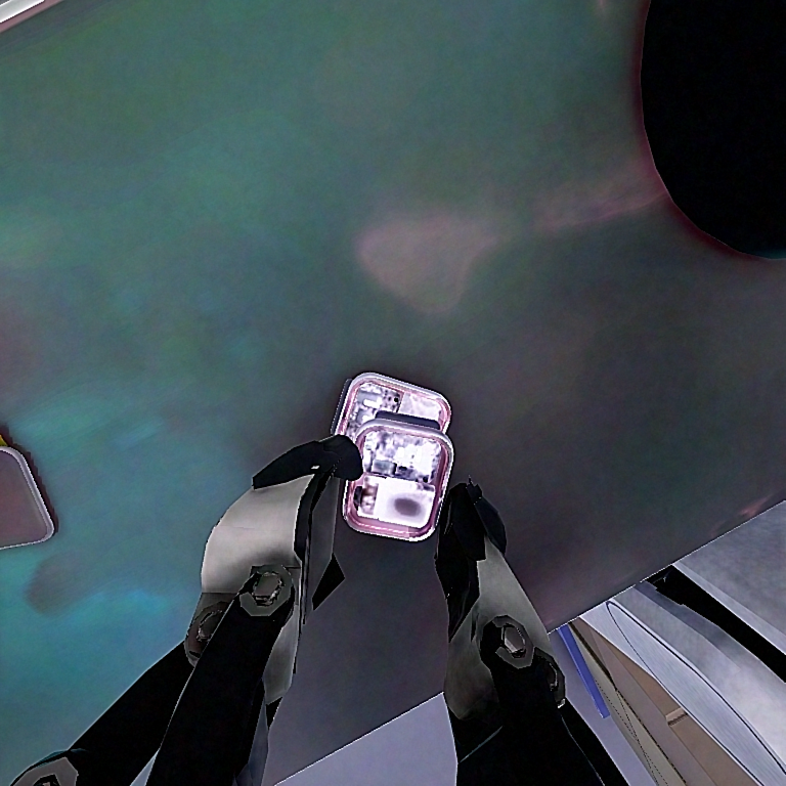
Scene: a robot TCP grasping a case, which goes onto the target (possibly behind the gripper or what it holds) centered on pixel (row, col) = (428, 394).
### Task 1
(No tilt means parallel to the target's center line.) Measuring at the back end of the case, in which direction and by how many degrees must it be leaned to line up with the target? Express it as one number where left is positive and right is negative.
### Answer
-8°

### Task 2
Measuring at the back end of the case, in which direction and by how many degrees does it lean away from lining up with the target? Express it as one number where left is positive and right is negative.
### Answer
+8°

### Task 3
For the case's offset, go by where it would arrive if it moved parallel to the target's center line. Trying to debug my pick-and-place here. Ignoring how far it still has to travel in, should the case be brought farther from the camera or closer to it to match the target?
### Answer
Closer

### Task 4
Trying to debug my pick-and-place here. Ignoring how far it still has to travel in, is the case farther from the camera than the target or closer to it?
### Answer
Farther

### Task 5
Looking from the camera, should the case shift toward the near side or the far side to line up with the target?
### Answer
Near side
